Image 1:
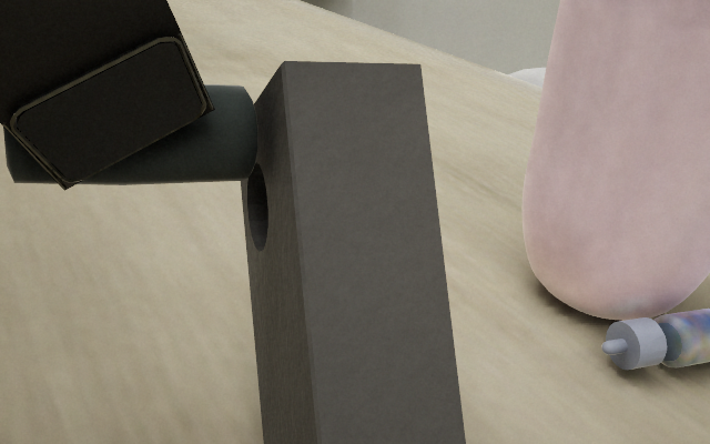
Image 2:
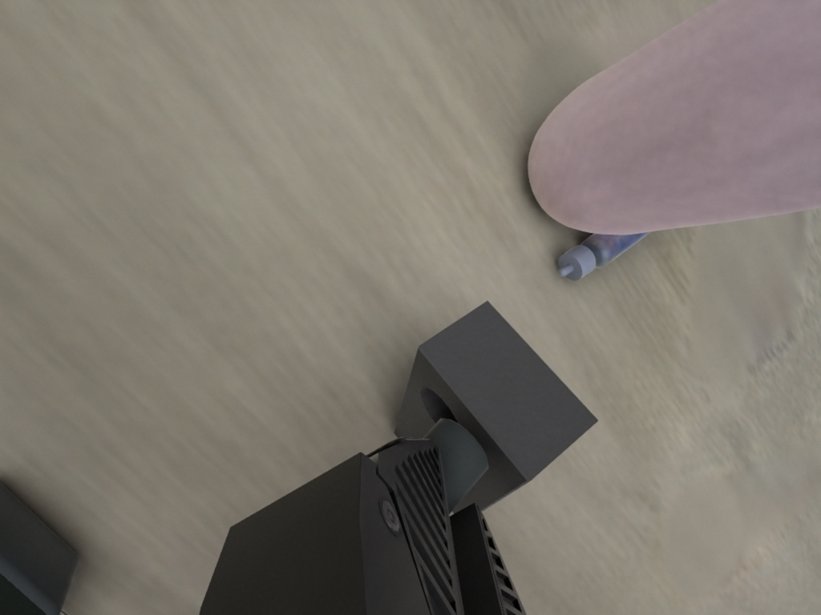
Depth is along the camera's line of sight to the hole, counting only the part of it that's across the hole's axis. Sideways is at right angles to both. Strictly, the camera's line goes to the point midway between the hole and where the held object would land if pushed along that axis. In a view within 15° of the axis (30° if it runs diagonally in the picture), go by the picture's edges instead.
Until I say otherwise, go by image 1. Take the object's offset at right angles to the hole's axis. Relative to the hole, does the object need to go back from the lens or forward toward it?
Back from the lens, 9.2 mm.
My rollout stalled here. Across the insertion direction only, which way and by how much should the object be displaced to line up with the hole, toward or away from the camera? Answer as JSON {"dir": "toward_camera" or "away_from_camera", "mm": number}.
{"dir": "away_from_camera", "mm": 9.2}
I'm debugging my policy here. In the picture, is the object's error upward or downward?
Upward
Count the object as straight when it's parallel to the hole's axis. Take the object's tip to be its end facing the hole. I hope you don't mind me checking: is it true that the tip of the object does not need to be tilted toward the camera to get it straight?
No
